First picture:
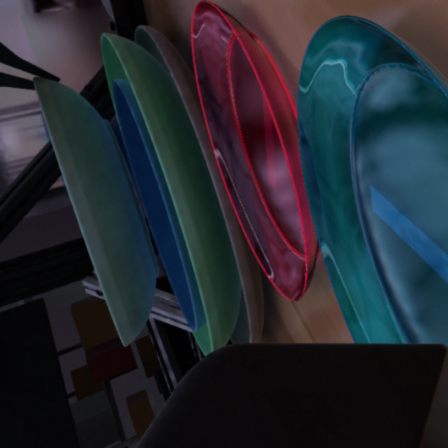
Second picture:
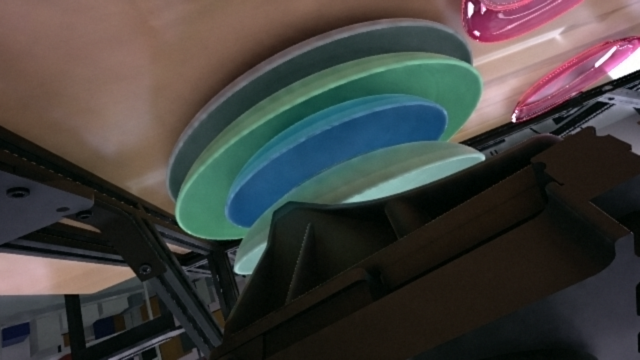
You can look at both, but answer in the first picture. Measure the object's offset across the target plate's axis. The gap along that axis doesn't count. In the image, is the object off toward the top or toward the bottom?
Top
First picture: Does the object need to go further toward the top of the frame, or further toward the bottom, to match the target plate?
Further toward the bottom
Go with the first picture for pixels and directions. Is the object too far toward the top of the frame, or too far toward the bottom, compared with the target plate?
Too far toward the top
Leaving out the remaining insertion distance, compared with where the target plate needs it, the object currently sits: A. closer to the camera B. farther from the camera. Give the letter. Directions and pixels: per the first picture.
A
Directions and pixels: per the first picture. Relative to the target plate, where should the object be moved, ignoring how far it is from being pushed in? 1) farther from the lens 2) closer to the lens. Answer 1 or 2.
1
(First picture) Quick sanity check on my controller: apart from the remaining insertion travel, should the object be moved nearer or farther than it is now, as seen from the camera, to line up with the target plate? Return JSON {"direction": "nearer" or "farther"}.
{"direction": "farther"}
